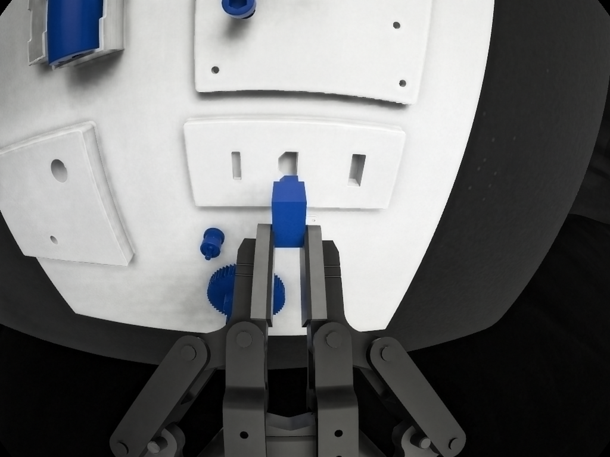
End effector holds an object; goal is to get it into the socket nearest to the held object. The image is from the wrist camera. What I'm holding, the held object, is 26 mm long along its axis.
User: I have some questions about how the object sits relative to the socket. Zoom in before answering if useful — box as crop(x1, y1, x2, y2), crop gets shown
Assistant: crop(230, 120, 370, 260)
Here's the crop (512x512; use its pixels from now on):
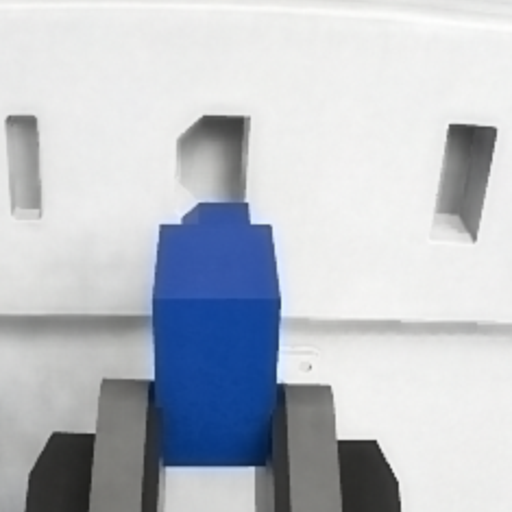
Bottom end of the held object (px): [214, 262]
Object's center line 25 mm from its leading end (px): [215, 381]
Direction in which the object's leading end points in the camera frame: [-0.06, -0.60, 0.80]
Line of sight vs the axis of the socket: 24°
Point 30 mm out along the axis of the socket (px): [216, 280]
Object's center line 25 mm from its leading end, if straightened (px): [220, 382]
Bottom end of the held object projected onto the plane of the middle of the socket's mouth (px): [211, 186]
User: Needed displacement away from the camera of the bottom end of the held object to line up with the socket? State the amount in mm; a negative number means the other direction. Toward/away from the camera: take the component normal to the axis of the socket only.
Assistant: -1.6
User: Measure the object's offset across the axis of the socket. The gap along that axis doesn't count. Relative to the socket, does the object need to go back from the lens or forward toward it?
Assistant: Forward toward the lens, 1.6 mm.
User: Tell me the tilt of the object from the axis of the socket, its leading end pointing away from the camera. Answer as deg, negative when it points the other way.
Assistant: 0
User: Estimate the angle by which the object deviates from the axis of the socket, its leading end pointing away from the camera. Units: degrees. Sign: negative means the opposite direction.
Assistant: 0
